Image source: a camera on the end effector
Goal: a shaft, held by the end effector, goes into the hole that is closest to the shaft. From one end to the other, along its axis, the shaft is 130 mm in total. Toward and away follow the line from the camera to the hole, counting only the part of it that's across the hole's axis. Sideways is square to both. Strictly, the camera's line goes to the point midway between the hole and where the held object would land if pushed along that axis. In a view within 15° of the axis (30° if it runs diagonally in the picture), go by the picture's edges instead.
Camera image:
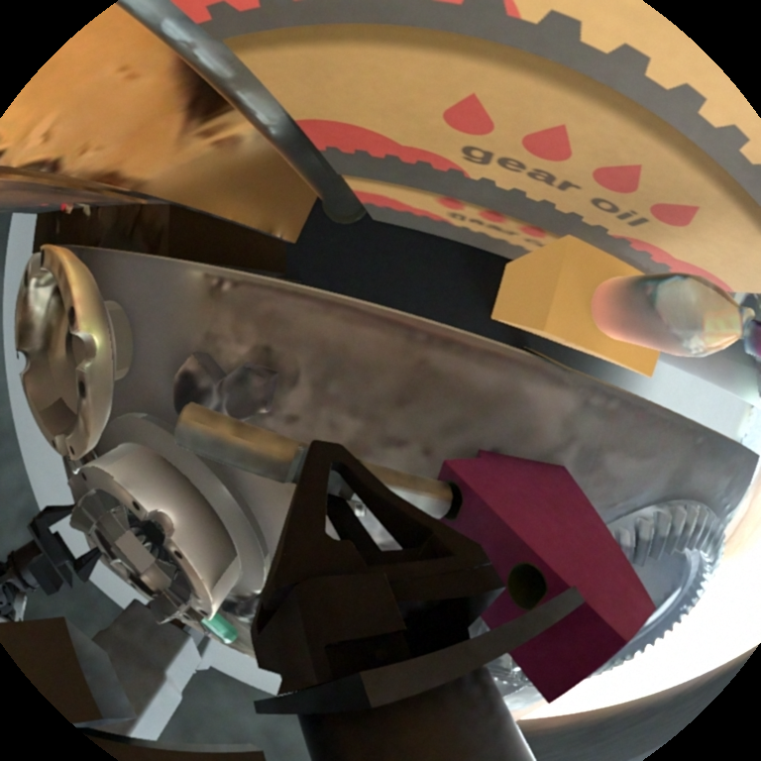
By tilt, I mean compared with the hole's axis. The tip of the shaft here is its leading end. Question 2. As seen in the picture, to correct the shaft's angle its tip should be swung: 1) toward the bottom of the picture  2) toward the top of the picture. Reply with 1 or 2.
2
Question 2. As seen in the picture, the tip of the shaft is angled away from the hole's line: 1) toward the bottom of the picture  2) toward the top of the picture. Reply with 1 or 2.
1
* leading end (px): (442, 500)
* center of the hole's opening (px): (450, 500)
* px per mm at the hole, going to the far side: 1.1
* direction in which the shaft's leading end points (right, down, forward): [0.89, 0.34, 0.30]
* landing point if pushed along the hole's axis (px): (447, 500)
